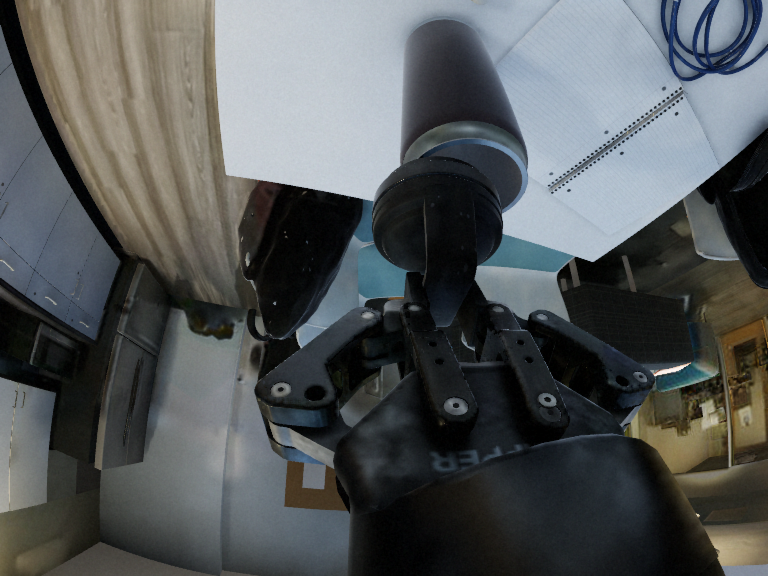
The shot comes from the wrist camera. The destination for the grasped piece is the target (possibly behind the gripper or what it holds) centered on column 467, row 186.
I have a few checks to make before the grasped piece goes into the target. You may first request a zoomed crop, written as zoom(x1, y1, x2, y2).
zoom(310, 80, 590, 360)
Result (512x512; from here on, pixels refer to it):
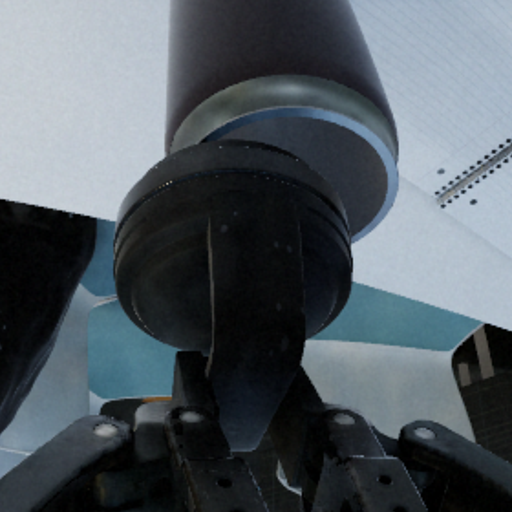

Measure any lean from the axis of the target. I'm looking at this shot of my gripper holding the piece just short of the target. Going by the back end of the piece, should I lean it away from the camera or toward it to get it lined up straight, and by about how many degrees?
Away from the camera, 4°

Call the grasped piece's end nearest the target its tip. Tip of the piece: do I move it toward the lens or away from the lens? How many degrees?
Toward the lens, 4°

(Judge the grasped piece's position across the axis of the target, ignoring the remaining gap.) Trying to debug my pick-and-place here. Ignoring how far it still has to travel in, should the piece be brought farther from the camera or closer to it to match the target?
Closer

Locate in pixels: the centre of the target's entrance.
[288, 194]

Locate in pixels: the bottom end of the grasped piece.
[230, 218]

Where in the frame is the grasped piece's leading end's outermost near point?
[218, 140]

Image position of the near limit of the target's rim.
[284, 115]

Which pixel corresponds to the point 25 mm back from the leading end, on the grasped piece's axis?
[233, 275]

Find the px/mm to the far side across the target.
2.0

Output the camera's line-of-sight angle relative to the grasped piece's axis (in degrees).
46°

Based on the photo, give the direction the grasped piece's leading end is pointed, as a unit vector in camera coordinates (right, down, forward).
[0.06, -0.87, 0.48]

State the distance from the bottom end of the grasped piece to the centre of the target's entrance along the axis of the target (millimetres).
7.1 mm

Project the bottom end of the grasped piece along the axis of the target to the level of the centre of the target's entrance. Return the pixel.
[230, 203]

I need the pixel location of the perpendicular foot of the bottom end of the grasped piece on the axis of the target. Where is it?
[290, 209]
